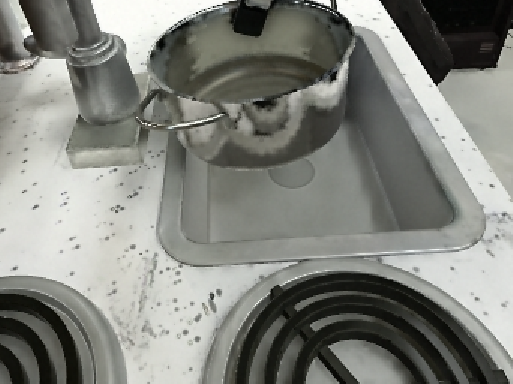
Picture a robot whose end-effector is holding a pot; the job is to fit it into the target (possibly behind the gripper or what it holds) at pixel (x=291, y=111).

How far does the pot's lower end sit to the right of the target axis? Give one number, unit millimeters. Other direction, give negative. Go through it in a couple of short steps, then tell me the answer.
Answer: Lower end at [258, 118], target at [291, 111]
Gap along the axis ≈ 12.9 mm
Pushed straight in, it lands at [259, 131]
Its miss has a component of 32.8 px to the left
Scale that way ≈ 1.37 px/mm
Offset = 32.8 / 1.37 = 23.9 mm
Answer: -23.9
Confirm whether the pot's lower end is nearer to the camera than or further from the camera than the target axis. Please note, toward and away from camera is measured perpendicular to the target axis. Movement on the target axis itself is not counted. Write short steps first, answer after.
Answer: Lower end at [258, 118], target at [291, 111]
Gap along the axis ≈ 12.9 mm
Pushed straight in, it lands at [259, 131]
Its miss has a component of 20.3 px nearer to the camera
Scale that way ≈ 0.87 px/mm
Offset = 20.3 / 0.87 = 23.3 mm
Answer: nearer
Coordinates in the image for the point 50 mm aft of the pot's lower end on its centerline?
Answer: [249, 56]
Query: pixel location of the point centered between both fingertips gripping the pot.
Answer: [246, 30]
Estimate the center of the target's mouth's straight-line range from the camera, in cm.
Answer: 34.5 cm
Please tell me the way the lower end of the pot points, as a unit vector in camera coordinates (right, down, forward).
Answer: [0.17, 0.78, 0.61]
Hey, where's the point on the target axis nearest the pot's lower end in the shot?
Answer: [291, 97]
